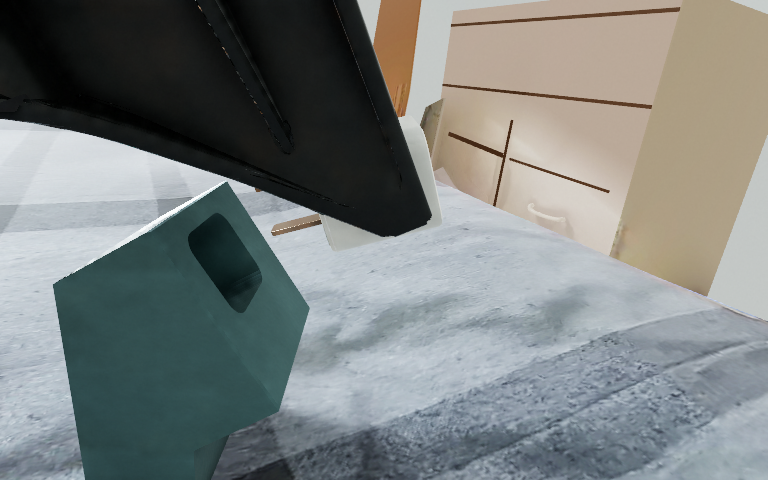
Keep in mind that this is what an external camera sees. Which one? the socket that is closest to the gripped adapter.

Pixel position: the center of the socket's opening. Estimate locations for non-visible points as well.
(229, 260)
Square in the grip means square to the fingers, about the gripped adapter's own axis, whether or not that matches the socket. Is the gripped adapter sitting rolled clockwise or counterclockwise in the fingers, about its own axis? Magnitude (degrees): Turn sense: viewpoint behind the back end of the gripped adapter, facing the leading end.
Clockwise, 1°
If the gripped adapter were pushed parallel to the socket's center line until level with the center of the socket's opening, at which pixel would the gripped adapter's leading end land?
(210, 238)
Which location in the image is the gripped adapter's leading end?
(264, 209)
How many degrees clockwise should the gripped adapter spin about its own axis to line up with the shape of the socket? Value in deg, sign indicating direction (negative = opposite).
+4
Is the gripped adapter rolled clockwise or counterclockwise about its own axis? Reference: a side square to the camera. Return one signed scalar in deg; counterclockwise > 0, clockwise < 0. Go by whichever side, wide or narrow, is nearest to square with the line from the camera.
+16
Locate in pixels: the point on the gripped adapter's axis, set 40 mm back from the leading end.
(409, 172)
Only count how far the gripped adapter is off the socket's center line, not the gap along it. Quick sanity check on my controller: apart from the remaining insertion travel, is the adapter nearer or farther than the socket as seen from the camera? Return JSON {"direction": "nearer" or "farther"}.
{"direction": "nearer"}
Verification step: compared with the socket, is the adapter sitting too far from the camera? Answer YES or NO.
NO
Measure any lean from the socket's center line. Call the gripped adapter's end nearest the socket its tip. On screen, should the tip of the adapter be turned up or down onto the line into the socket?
down
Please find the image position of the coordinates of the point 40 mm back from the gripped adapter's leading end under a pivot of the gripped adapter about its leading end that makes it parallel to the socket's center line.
(396, 138)
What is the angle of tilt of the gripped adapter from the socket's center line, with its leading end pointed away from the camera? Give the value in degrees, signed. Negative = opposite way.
-4
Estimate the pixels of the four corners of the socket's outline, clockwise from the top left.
(182, 239), (219, 208), (265, 276), (240, 319)
